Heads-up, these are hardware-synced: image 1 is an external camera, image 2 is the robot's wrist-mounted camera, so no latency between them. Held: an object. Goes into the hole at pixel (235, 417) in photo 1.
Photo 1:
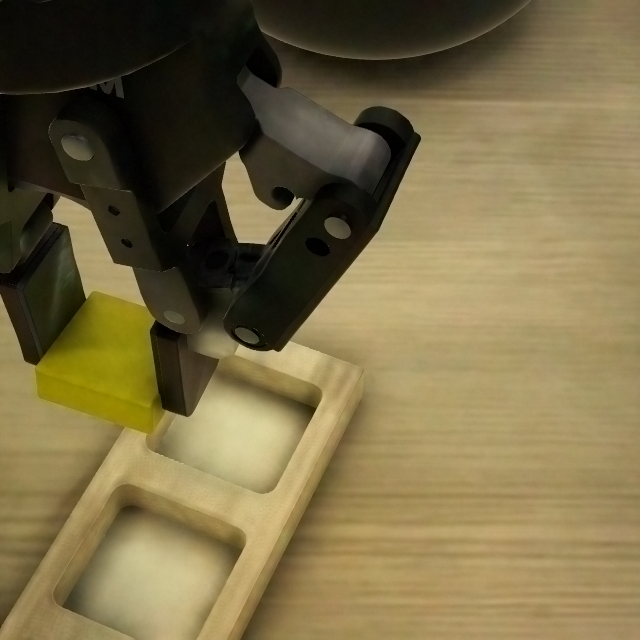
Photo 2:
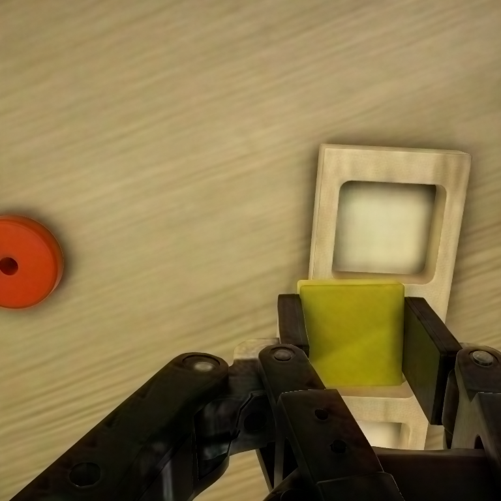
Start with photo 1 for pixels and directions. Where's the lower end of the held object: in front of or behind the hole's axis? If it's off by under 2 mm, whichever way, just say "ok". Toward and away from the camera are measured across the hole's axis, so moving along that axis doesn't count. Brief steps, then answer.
Photo 1: leading end at [121, 375], hole at [235, 417]
Photo 2: leading end at [345, 327], hole at [388, 234]
Let g be the gap along the axis, d the offset away from photo 1's camera, and s the offset to the right in photo 1
s ≈ -28.8 mm
In photo 1 it looks 12.3 mm out along the axis: 0.55 g + 0.83 d + 0.06 s = 12.3
In photo 2 it looks 13.6 mm out along the axis: 0.36 g - 0.9 d + 0.23 s = 13.6
Solving: g = 37.1 mm, d = -7.7 mm
So: in front
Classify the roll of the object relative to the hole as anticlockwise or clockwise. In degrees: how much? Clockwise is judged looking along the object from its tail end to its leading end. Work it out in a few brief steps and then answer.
Across its leading end, its midline runs from [65, 357] to [178, 394]
Matched to the hole, that would run from [67, 355] to [176, 396]
So it's rolled about 3° anticlockwise
So: anticlockwise, 3°
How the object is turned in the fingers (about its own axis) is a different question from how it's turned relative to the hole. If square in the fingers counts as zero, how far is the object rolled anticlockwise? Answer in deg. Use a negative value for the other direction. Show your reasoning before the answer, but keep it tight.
Across its leading end, its midline runs from [65, 357] to [178, 394]
Square in the fingers, that would run from [66, 356] to [177, 395]
So it's rolled about 2° anticlockwise
So: 2
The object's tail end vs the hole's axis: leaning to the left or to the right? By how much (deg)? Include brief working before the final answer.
Leading end at [121, 375]
10 mm back along its center line: [120, 347]
If it were straight, that would be at [117, 352]
The difference has a component of 3.7 px to the right
At about 4.06 px/mm, that's 3.7 / 4.06 = 0.9 mm
Its tail end leans asin(0.9 / 10) = 5° that way, so its leading end points to the left
So: right, 5°
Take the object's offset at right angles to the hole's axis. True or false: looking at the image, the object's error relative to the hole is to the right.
False
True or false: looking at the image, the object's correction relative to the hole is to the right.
True
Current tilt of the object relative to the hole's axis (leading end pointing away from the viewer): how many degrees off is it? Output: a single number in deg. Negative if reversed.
-9
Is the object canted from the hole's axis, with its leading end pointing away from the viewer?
no
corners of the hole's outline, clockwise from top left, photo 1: [203, 343], [327, 389], [269, 498], [139, 446]
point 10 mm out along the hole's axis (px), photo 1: [234, 397]
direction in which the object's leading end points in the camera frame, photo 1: [-0.09, 0.73, 0.68]
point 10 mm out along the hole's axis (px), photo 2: [394, 241]
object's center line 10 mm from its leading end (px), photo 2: [351, 336]
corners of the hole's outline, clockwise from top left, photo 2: [340, 180], [448, 185], [432, 285], [330, 280]
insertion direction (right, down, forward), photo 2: [0.00, -0.29, 0.96]
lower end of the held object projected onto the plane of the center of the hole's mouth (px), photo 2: [329, 286]
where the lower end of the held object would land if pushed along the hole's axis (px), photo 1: [135, 452]
